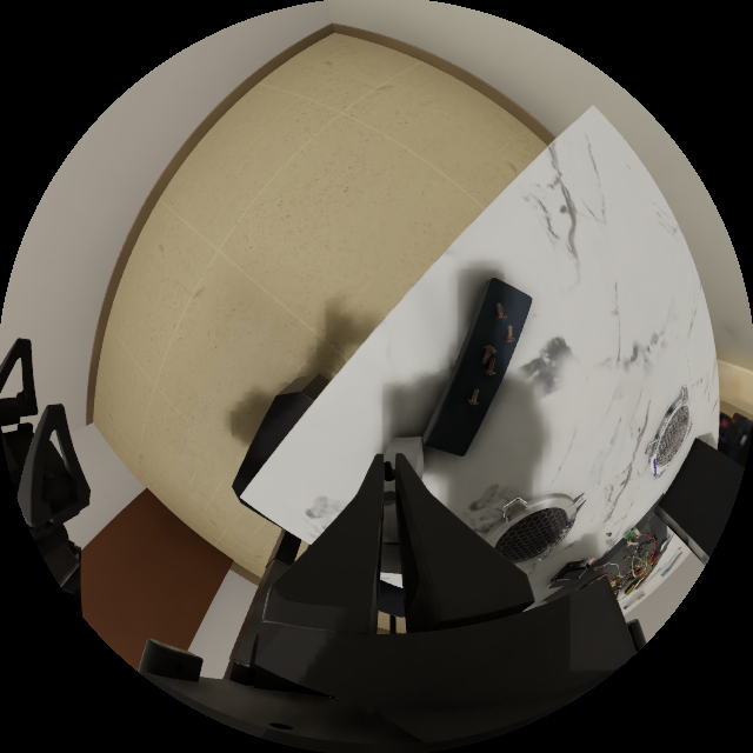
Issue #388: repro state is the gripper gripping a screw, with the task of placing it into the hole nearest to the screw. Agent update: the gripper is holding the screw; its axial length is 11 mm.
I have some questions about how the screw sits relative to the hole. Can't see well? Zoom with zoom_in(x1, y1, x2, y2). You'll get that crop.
zoom_in(330, 430, 450, 550)
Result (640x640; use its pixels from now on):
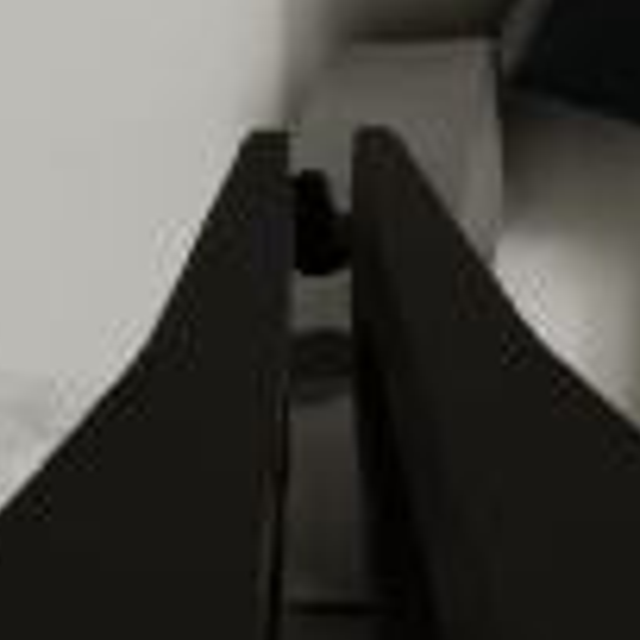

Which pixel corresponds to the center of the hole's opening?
[310, 365]

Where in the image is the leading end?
[322, 251]

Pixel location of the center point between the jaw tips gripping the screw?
[319, 181]

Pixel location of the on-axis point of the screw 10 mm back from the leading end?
[308, 182]

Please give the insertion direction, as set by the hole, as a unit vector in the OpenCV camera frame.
[0.15, 0.96, 0.25]

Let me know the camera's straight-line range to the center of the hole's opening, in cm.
13.5 cm

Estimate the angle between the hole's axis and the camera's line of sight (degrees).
49

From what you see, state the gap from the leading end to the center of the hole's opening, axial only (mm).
19

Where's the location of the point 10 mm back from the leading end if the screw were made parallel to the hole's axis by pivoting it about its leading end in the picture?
[306, 153]

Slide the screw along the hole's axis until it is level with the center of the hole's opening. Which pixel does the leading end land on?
[347, 410]

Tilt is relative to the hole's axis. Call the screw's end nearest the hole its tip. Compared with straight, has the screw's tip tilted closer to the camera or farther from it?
Farther from the camera.

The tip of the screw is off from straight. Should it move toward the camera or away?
toward

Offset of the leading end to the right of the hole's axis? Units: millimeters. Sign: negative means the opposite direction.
3

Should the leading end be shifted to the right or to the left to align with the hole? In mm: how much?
3 mm left

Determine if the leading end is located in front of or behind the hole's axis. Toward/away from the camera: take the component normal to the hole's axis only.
in front

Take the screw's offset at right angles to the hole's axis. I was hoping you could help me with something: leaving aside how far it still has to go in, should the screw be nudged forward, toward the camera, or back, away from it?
back
